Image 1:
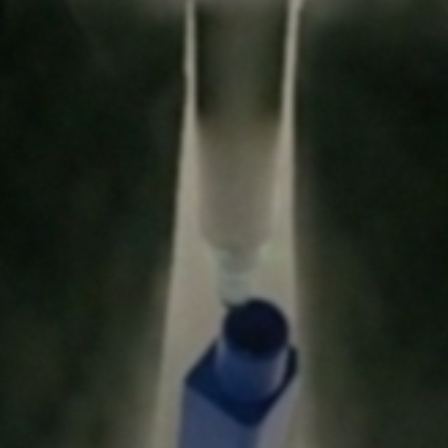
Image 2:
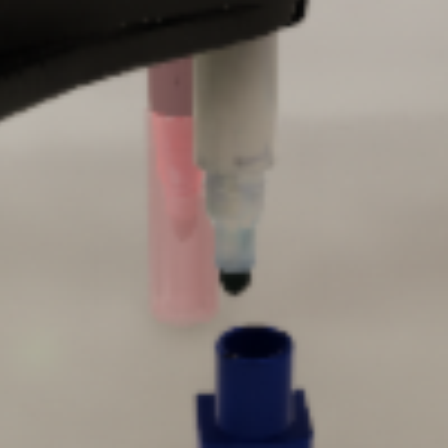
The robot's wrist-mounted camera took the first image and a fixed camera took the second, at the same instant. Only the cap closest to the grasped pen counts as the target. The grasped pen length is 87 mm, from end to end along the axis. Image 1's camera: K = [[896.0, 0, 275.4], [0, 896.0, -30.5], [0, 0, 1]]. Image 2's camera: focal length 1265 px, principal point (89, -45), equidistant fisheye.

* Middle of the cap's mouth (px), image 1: (255, 327)
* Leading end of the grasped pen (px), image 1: (234, 305)
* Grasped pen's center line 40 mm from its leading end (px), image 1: (239, 55)
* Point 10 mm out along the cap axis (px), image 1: (263, 282)
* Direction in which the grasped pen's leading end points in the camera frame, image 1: [-0.04, 0.83, 0.56]
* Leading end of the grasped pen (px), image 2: (235, 293)
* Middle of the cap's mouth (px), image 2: (254, 342)
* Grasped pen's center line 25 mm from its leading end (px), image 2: (235, 80)
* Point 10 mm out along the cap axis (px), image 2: (255, 264)
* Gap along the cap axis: 5.2 mm
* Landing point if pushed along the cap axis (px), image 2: (235, 333)
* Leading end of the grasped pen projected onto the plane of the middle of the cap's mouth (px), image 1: (231, 328)

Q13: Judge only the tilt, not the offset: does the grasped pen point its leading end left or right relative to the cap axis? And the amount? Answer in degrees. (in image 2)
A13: Left, 0.5°

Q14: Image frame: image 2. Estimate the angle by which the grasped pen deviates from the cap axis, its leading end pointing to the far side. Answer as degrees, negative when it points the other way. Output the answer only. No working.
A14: -5.3

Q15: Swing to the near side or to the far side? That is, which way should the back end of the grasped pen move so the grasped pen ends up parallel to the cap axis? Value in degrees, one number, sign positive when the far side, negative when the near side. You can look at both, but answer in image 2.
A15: -5.3

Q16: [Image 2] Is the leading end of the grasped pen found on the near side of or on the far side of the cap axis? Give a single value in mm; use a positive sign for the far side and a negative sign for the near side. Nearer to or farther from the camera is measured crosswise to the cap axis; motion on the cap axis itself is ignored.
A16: 2.3

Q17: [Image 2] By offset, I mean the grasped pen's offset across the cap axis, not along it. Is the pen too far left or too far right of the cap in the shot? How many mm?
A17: Left, 2.2 mm

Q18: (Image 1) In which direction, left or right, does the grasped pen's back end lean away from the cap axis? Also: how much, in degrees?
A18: Left, 4.1°
